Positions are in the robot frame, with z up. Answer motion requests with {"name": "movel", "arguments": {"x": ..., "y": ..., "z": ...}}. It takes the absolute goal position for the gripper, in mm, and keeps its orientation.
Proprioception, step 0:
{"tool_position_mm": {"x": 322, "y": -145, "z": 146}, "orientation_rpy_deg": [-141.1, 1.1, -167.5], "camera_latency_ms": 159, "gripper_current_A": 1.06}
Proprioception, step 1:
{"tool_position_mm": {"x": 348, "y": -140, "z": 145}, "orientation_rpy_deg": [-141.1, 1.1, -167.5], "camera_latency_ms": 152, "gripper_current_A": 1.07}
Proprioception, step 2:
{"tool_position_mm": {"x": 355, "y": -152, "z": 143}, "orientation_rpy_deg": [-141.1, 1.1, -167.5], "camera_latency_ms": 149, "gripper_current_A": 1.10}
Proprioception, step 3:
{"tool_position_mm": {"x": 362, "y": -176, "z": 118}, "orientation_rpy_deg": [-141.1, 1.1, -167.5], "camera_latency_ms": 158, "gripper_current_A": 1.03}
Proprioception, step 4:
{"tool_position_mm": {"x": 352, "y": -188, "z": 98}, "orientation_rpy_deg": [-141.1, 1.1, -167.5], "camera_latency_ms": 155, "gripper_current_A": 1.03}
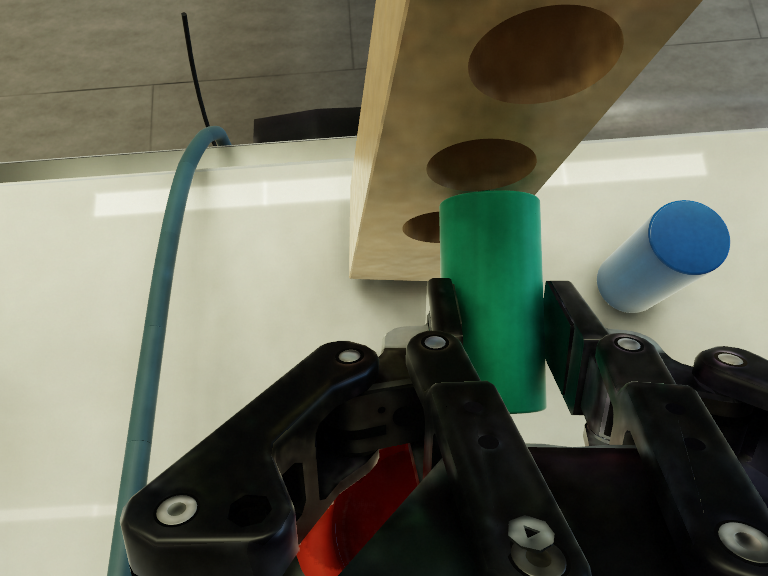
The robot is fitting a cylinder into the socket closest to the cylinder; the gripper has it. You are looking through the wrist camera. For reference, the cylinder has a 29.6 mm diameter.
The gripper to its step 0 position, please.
{"name": "movel", "arguments": {"x": 322, "y": -145, "z": 146}}
